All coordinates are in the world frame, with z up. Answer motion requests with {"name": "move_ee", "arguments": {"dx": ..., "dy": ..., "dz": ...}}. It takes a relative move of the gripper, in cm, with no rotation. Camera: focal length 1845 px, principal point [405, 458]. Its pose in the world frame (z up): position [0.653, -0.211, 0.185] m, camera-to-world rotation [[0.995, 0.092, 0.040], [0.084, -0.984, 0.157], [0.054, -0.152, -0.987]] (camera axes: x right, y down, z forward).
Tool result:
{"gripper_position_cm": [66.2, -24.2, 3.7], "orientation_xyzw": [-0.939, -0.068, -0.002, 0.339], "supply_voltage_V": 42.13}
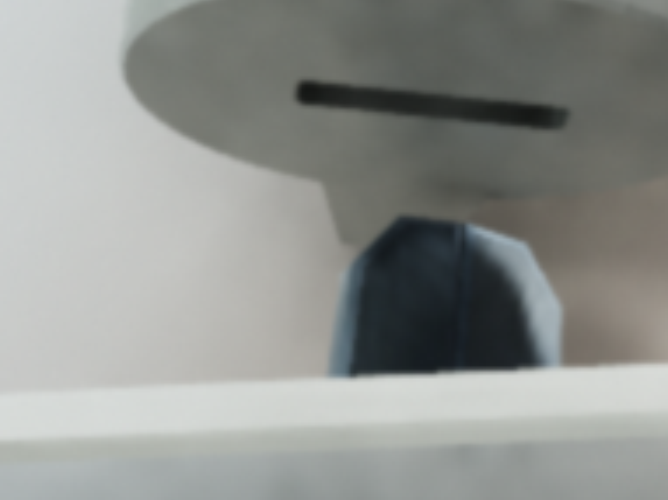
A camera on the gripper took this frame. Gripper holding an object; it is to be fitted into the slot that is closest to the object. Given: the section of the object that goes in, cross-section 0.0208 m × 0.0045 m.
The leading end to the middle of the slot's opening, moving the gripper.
{"name": "move_ee", "arguments": {"dx": -0.4, "dy": 0.3, "dz": 2.2}}
